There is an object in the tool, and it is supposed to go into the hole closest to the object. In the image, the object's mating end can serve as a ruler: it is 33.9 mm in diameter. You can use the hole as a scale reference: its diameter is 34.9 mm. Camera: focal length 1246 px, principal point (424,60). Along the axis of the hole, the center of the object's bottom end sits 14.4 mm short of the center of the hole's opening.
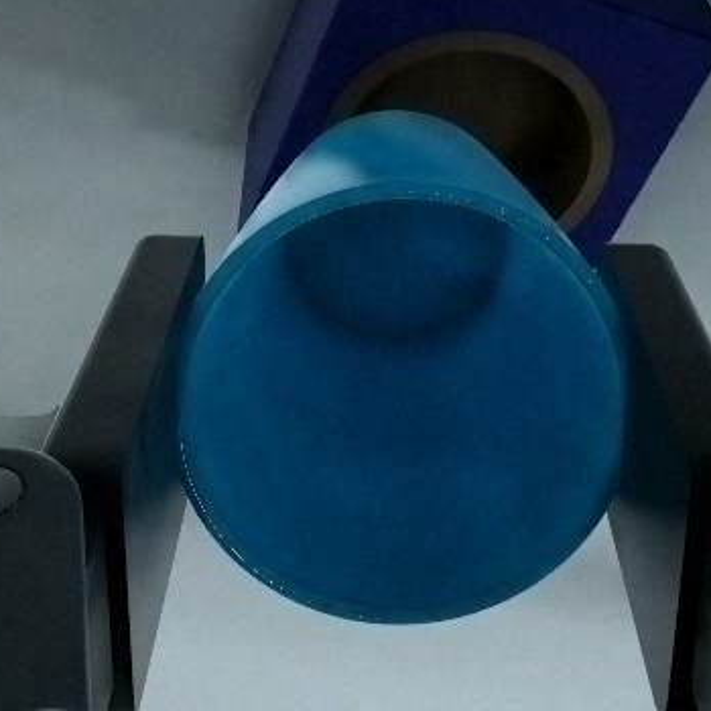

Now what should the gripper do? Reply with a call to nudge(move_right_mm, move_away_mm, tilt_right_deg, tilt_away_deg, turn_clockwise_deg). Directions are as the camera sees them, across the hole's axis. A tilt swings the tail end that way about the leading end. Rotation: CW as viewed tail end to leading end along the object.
nudge(10.4, 1.0, -1, 22, 0)
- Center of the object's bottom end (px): (395,227)
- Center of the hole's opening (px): (466,158)
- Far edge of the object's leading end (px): (408,341)
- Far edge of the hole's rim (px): (475,256)
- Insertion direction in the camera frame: [-0.06, -0.52, 0.85]
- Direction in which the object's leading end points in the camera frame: [-0.04, -0.16, 0.99]
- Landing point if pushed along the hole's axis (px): (390,160)
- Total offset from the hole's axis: 10 mm
